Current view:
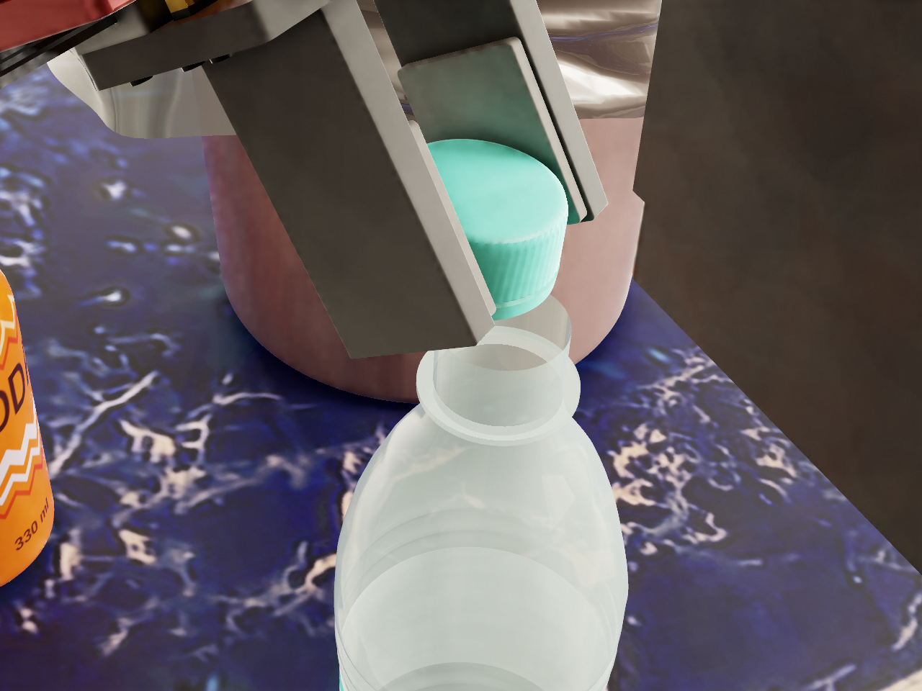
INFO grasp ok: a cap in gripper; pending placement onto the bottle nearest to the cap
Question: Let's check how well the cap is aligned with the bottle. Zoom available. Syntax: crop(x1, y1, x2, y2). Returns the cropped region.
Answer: crop(190, 160, 630, 600)
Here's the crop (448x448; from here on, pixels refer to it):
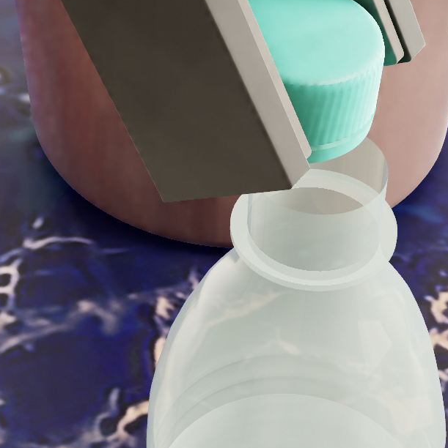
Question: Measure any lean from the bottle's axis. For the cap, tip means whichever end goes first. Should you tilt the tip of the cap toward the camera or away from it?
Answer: away
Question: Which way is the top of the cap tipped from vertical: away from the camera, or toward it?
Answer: away
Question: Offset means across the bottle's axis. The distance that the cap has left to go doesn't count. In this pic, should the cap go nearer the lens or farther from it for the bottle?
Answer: Nearer
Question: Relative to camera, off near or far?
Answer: Far
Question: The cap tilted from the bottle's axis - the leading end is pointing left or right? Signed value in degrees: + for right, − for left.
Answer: -5
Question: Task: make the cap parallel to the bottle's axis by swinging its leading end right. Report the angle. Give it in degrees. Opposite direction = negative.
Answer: 5
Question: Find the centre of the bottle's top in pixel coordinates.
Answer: (314, 223)
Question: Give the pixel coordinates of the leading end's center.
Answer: (280, 103)
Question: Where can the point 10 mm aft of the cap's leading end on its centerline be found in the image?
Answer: (288, 59)
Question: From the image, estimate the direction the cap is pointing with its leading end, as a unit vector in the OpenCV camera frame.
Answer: [-0.14, 0.75, 0.65]
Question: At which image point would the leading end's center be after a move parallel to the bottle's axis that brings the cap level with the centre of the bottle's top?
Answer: (273, 216)
